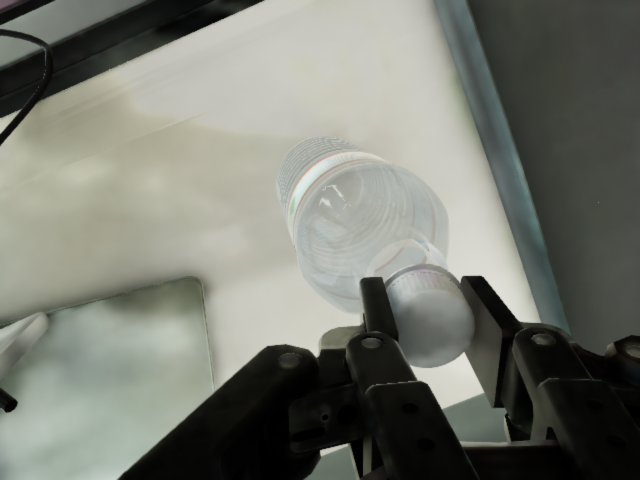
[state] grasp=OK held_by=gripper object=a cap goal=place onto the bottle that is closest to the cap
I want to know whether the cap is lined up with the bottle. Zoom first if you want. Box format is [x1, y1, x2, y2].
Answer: [310, 200, 480, 370]
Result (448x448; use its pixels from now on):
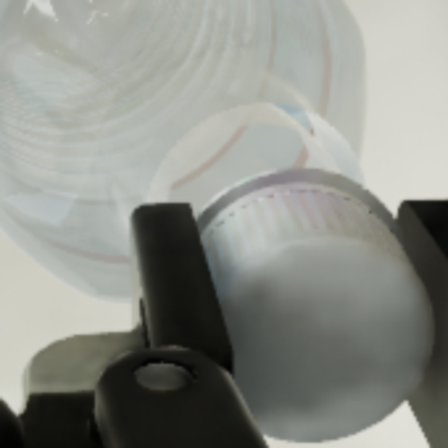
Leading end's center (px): [289, 274]
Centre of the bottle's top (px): [256, 213]
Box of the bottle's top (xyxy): [164, 123, 347, 300]
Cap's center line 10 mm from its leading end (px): [305, 315]
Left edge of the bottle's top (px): [163, 218]
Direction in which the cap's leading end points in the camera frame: [-0.01, -0.34, 0.94]
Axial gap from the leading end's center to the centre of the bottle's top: 3.6 mm
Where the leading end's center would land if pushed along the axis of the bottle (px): [279, 263]

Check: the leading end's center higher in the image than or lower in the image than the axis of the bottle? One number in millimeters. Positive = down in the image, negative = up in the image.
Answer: 6.4

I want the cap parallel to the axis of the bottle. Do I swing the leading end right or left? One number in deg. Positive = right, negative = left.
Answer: -7

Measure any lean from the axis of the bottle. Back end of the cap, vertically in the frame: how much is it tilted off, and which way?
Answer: 4°, down

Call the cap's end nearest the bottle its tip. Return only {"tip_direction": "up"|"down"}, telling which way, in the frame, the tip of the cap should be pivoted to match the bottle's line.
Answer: {"tip_direction": "down"}
